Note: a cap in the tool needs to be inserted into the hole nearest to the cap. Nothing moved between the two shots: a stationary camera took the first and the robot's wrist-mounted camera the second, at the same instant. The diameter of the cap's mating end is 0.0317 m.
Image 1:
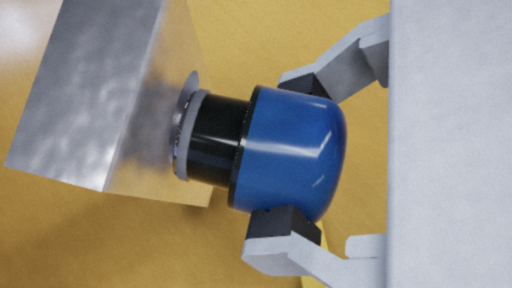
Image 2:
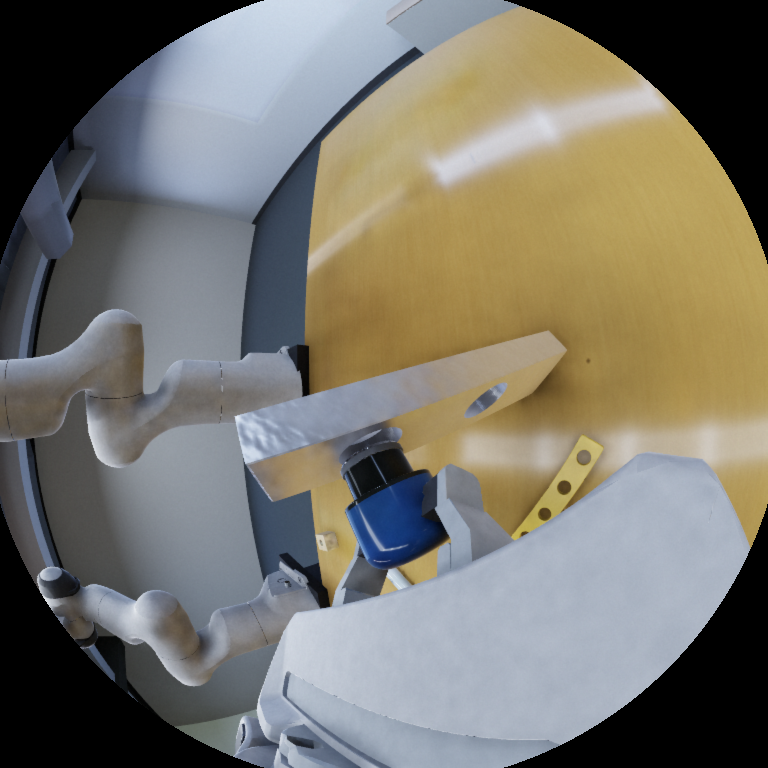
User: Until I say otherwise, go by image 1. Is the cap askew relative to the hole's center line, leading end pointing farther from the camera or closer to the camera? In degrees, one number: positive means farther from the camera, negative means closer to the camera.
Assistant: 1
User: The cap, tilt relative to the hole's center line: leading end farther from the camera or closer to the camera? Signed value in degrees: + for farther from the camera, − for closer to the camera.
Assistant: 1
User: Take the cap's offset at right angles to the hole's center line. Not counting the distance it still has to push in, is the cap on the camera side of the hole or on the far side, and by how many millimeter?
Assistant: On the camera side, 2.0 mm.
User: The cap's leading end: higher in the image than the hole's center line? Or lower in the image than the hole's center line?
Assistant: lower
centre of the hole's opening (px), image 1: (184, 117)
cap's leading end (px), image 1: (186, 133)
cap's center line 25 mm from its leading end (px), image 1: (258, 150)
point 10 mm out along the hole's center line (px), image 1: (213, 124)
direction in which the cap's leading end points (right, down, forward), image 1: [-0.97, -0.23, 0.04]
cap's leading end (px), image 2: (369, 457)
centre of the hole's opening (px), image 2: (371, 447)
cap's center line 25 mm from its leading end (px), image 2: (393, 503)
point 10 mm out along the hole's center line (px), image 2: (380, 466)
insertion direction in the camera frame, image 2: [-0.45, -0.74, 0.50]
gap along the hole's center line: 0.0022 m
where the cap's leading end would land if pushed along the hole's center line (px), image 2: (367, 453)
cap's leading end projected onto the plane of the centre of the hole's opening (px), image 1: (179, 131)
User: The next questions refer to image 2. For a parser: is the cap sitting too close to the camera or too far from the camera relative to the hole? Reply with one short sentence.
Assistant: It is too far from the camera.
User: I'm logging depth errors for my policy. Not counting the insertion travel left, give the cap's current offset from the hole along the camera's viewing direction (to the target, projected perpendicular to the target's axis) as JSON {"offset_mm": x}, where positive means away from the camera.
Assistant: {"offset_mm": 4.8}
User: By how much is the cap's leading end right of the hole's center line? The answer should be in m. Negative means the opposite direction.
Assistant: -0.0027
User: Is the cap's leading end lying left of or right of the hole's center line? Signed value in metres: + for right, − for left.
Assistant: -0.0027
